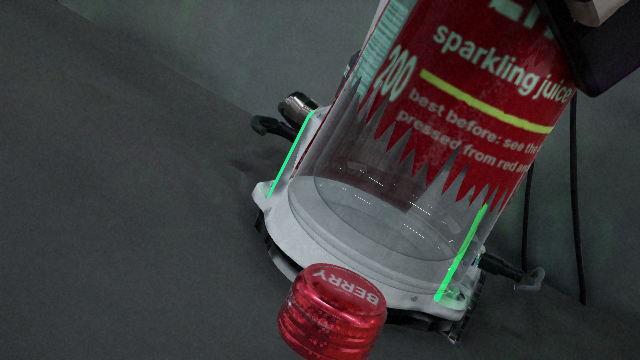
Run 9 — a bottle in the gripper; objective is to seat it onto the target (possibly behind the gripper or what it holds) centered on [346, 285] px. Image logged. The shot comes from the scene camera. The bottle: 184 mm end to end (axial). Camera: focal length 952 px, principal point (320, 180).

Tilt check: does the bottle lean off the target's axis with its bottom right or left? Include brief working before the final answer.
Bottom at (368, 242)
50 mm back along its center line: (459, 83)
If it were straight, that would be at (447, 79)
The difference has a component of 13.2 px right
At about 3.93 px/mm, that's 13.2 / 3.93 = 3.4 mm
Its top leans asin(3.4 / 50) = 4° that way, so its bottom points left
=> Left

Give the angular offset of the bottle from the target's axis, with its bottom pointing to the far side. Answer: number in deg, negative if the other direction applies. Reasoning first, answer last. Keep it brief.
If it were straight, the bottle would be seen about 67° from end-on
It's seen about 70° from end-on
Its top leans 70 - 67 = 3° to the far side, so its bottom points to the near side
=> -3

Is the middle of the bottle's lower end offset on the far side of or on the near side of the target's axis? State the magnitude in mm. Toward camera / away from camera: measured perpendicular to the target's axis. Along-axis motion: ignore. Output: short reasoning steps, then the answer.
Bottom at (368, 242), target at (346, 285)
Gap along the axis ≈ 14.2 mm
Pushed straight on, it lands at (348, 285)
Its miss has a component of 1.2 px to the far side
Scale that way ≈ 1.56 px/mm
Offset = 1.2 / 1.56 = 0.8 mm
=> Far side, 0.8 mm
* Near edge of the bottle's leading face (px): (353, 274)
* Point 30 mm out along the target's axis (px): (390, 193)
